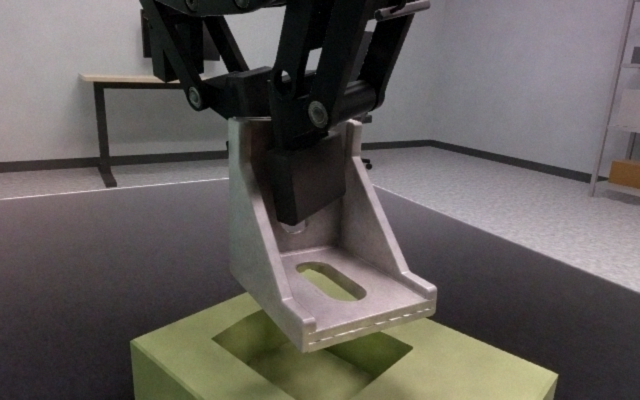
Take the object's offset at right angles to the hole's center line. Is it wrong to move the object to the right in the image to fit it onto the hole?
Yes
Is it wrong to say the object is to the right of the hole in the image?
No
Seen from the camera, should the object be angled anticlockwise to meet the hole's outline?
Yes
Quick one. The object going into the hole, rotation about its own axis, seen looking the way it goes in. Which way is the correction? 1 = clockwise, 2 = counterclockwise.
2
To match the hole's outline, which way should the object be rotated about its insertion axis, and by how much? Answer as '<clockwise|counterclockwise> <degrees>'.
counterclockwise 16
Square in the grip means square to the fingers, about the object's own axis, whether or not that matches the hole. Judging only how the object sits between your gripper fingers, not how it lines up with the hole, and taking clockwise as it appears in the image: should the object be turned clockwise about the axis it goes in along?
No
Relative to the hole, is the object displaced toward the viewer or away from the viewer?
Toward the viewer
